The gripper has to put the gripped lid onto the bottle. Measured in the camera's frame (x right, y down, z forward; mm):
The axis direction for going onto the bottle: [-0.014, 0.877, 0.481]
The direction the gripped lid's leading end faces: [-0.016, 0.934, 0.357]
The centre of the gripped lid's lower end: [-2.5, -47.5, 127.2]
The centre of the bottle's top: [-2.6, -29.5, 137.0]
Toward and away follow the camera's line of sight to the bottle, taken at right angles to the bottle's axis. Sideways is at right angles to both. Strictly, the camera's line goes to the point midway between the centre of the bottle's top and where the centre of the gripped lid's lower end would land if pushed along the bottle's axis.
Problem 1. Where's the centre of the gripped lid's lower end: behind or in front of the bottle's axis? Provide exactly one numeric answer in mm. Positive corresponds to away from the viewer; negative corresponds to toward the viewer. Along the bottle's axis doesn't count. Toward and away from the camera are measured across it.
0
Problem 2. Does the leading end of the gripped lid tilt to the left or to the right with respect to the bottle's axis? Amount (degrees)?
0 degrees
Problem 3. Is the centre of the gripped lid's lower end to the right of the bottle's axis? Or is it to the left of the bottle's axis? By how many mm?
0 mm
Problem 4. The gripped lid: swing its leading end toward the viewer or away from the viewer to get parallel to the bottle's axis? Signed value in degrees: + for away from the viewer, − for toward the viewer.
8
